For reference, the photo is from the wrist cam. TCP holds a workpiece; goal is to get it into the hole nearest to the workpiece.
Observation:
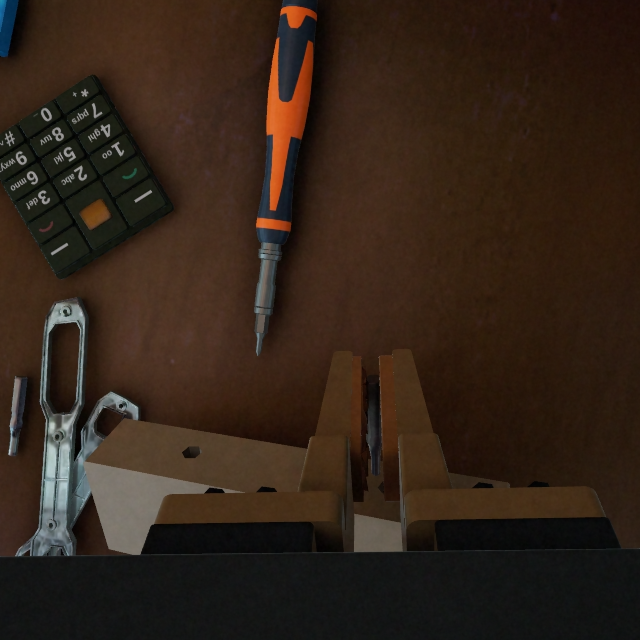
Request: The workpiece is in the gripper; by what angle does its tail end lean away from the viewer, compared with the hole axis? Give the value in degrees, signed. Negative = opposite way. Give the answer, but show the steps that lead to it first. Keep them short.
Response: If it were straight, the workpiece would be seen about 48° from end-on
It's seen about 49° from end-on
Its tail end leans 49 - 48 = 1° away from the viewer, so its leading end points toward the viewer
So: 1

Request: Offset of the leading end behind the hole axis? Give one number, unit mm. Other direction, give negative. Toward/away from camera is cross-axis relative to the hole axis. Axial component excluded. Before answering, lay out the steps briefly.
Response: Leading end at (376, 473), hole at (389, 487)
Gap along the axis ≈ 6.4 mm
Pushed straight in, it lands at (376, 493)
Its miss has a component of 5.3 px toward the viewer
Scale that way ≈ 2.79 px/mm
Offset = 5.3 / 2.79 = 1.9 mm
So: -1.9

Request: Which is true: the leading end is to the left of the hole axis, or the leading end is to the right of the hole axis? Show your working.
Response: Leading end at (376, 473), hole at (389, 487)
Gap along the axis ≈ 6.4 mm
Pushed straight in, it lands at (376, 493)
Its miss has a component of 12.4 px to the left
Scale that way ≈ 3.98 px/mm
Offset = 12.4 / 3.98 = 3.1 mm
So: Left
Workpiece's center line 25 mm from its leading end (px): (373, 389)
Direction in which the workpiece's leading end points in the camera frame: [0.06, 0.88, 0.48]
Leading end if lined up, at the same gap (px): (388, 468)
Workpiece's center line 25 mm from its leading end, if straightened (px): (372, 390)
